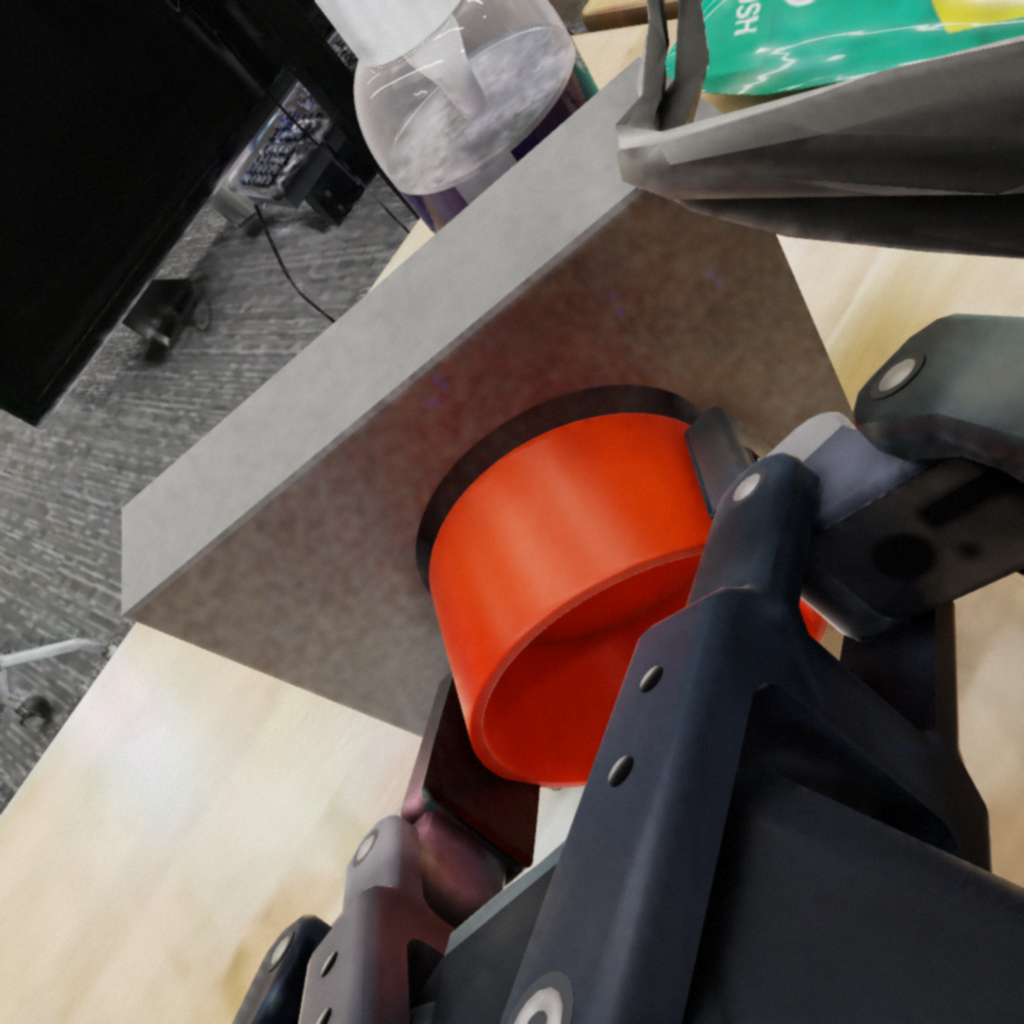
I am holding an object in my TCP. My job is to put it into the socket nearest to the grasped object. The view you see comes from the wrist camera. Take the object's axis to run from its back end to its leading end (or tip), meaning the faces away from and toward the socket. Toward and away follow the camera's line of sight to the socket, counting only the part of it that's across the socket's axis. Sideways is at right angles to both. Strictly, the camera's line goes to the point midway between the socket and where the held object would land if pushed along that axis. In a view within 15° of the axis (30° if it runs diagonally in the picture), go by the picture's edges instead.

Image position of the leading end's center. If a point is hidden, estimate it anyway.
(581, 537)
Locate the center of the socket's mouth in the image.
(574, 521)
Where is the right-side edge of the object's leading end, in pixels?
(722, 462)
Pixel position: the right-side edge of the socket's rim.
(719, 441)
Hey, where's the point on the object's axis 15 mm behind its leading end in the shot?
(612, 596)
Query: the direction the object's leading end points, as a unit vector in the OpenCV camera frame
[-0.30, -0.67, 0.68]
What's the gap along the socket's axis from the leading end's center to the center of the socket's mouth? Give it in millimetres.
3.5 mm
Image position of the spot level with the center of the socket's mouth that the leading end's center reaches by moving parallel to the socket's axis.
(574, 524)
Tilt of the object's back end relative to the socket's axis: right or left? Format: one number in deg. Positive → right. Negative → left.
-1
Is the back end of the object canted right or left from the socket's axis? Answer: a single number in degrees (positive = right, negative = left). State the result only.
-1
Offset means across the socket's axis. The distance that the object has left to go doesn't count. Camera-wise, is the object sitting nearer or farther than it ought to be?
farther
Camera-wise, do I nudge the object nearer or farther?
nearer
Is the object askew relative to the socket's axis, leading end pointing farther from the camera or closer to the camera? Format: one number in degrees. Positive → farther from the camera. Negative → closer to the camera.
1
